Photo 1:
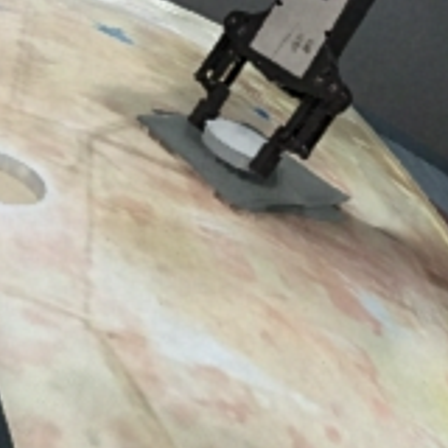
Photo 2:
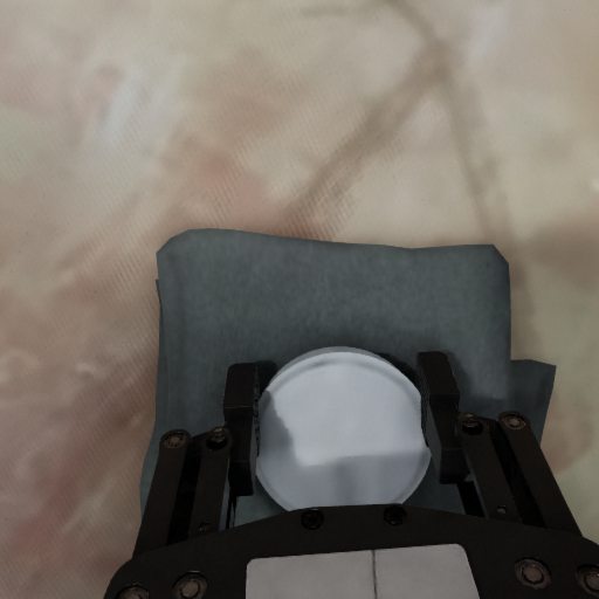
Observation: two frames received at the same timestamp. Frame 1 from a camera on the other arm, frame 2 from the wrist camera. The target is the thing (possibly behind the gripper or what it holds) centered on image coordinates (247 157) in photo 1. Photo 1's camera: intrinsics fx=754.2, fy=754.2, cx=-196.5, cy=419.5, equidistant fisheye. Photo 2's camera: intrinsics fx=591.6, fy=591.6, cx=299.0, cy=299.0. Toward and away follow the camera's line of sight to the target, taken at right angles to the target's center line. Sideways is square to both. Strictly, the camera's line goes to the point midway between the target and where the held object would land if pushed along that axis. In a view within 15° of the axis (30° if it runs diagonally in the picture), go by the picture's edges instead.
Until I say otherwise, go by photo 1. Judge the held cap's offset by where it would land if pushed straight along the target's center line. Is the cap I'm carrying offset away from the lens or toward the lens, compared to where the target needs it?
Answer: It's offset toward the lens.
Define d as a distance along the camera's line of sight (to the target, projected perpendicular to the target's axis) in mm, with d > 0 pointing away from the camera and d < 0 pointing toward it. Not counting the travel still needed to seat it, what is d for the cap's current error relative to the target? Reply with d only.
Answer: -16
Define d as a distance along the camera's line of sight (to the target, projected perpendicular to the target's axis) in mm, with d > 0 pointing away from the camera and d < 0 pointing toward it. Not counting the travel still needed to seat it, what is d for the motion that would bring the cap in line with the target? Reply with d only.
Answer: 16
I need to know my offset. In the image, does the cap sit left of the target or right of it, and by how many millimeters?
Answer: Left of it, 7 mm
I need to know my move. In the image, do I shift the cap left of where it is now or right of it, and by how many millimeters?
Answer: Right of it, 7 mm
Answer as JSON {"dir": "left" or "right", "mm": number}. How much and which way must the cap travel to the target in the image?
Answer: {"dir": "right", "mm": 7}
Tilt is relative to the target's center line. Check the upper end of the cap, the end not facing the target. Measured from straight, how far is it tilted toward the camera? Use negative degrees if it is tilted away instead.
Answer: 3°
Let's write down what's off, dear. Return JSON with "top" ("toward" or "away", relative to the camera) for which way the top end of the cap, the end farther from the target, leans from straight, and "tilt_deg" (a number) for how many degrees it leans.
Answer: {"top": "toward", "tilt_deg": 3}
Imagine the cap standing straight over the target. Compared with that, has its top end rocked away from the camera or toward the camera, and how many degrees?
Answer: Toward the camera, 3 degrees.
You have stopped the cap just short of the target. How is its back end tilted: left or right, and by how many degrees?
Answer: Left, 2°
